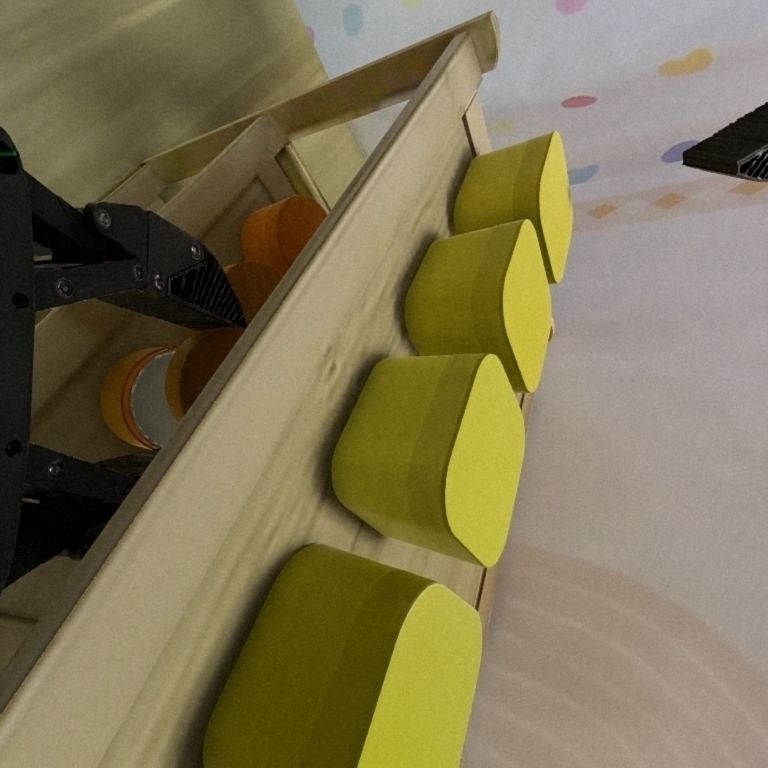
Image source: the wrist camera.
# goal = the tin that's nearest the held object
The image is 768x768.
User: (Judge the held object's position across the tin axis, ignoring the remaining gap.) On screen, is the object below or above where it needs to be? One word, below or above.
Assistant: above
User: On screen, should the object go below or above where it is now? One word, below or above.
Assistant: below
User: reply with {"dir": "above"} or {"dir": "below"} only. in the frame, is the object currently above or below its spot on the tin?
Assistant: {"dir": "above"}
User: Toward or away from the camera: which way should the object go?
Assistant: Toward the camera
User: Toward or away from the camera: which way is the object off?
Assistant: Away from the camera
